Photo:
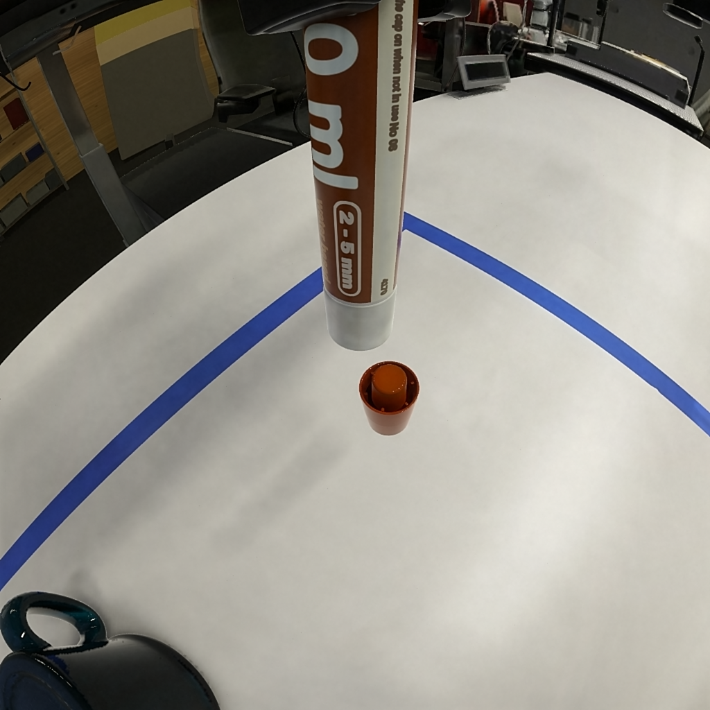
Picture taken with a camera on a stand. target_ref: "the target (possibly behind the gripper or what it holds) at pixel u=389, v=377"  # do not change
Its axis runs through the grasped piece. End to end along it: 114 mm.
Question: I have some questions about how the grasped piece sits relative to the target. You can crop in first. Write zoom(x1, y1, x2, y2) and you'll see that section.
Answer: zoom(210, 250, 430, 470)
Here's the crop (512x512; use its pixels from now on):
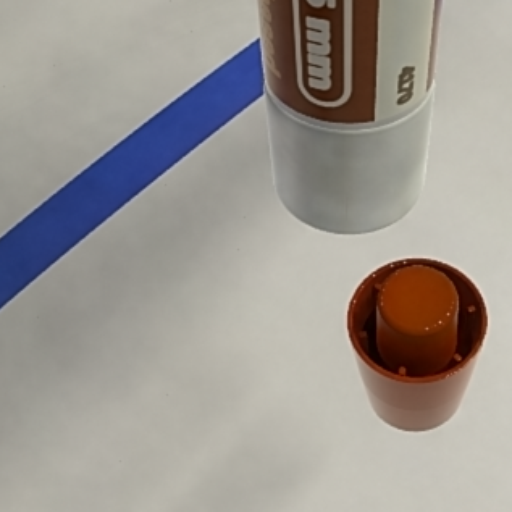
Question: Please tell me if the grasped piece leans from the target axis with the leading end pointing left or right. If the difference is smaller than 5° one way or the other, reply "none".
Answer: none
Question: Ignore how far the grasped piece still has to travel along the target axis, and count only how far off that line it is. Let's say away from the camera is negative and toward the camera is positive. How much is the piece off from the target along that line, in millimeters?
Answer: -9.2 mm
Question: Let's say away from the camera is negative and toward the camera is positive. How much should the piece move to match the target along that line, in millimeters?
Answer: +9.2 mm
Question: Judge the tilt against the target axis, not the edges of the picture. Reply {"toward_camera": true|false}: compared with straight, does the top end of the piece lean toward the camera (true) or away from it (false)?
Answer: {"toward_camera": false}
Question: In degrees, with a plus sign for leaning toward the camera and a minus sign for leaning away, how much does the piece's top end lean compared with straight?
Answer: -3°
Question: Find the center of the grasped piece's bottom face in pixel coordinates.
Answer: (348, 175)
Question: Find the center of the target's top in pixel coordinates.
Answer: (417, 297)
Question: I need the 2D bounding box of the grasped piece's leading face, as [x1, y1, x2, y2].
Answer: [273, 121, 424, 236]
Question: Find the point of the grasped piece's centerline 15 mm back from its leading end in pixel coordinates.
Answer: (349, 79)
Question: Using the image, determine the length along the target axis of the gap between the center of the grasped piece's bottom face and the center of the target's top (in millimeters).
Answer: 13.0
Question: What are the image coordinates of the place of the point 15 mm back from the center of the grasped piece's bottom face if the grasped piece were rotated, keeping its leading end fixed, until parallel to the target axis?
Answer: (339, 84)
